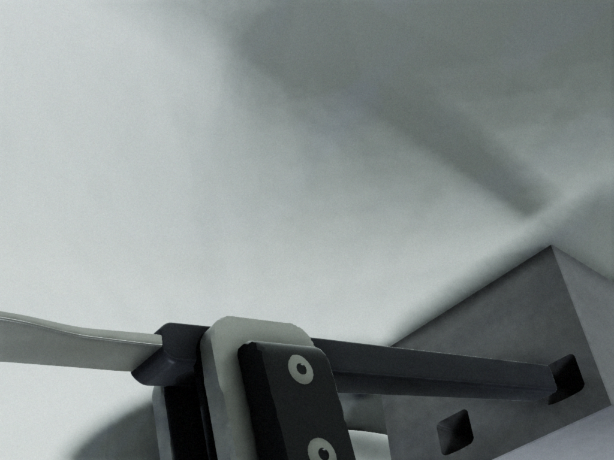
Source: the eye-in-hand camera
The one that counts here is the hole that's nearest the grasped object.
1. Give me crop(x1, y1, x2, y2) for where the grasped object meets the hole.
crop(454, 260, 614, 420)
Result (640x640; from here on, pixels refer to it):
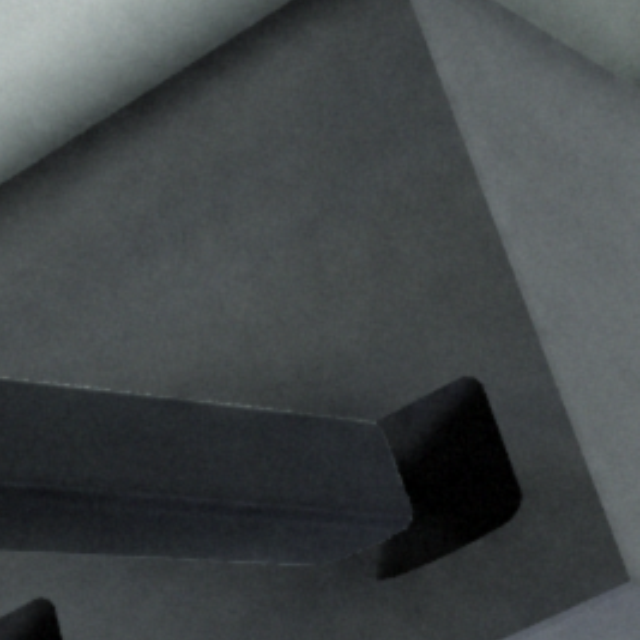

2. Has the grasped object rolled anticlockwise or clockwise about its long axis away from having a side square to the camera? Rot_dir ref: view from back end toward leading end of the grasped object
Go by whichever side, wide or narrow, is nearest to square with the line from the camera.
Anticlockwise

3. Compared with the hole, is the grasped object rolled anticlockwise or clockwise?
Clockwise

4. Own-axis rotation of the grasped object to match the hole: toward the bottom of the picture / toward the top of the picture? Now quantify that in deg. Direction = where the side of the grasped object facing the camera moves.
4° up

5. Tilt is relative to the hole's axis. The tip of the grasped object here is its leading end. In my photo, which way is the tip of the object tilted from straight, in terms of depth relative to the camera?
Away from the camera

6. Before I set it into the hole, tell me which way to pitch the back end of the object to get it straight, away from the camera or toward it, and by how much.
Away from the camera by 6°

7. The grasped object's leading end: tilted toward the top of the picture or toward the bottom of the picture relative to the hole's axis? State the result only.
Up

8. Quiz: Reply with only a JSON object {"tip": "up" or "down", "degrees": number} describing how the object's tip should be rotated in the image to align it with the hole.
{"tip": "down", "degrees": 11}

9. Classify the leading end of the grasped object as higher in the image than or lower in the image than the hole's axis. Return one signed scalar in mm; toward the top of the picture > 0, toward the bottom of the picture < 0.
-2.9

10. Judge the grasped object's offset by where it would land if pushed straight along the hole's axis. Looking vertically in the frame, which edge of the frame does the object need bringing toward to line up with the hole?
The top edge
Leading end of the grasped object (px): (349, 495)
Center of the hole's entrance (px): (424, 480)
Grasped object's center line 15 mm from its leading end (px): (211, 484)
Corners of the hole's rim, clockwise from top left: (325, 447), (477, 368), (529, 515), (371, 591)
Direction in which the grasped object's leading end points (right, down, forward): [0.78, 0.18, 0.60]
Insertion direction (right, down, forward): [0.77, 0.37, 0.52]
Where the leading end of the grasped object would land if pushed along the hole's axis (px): (405, 519)
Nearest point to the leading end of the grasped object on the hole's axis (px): (368, 455)
